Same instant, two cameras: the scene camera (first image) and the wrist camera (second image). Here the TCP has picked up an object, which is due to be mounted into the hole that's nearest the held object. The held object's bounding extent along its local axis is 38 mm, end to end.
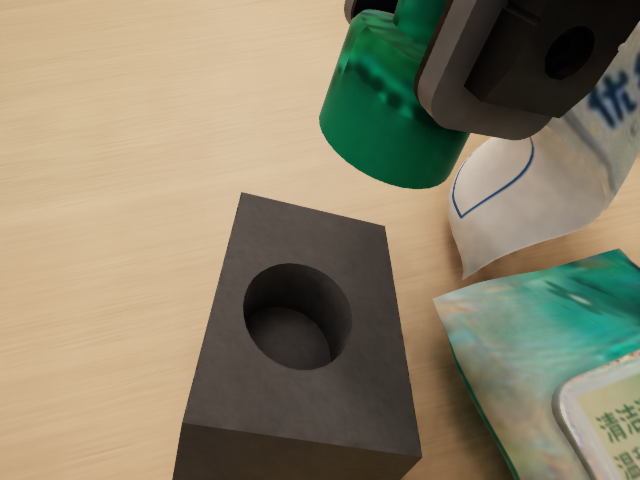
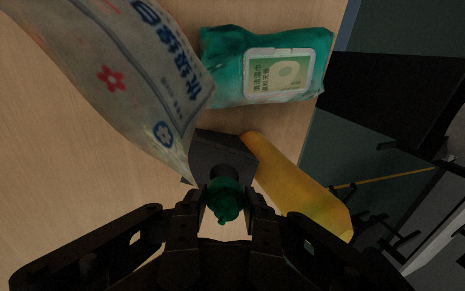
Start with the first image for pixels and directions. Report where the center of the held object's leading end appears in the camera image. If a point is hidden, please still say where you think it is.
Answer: (386, 140)

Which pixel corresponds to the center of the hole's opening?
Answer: (299, 311)

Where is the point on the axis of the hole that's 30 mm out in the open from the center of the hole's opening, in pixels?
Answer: (329, 233)

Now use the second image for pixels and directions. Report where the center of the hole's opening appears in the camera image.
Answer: (224, 176)

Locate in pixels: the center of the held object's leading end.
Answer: (225, 191)

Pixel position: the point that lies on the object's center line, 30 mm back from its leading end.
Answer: (226, 206)

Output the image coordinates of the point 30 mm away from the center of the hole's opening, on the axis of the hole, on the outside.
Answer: (224, 185)

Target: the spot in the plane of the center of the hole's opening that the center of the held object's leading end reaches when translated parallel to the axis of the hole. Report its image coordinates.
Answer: (225, 173)

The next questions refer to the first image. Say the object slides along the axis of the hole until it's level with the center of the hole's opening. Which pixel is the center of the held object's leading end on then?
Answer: (313, 311)

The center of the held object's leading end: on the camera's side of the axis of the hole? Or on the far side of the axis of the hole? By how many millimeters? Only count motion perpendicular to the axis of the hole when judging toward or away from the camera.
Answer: Far side, 1.7 mm

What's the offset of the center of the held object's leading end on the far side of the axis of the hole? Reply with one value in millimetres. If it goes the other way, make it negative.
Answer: 1.7

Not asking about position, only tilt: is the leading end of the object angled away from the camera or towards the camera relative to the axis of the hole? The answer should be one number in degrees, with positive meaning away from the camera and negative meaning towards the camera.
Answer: 0
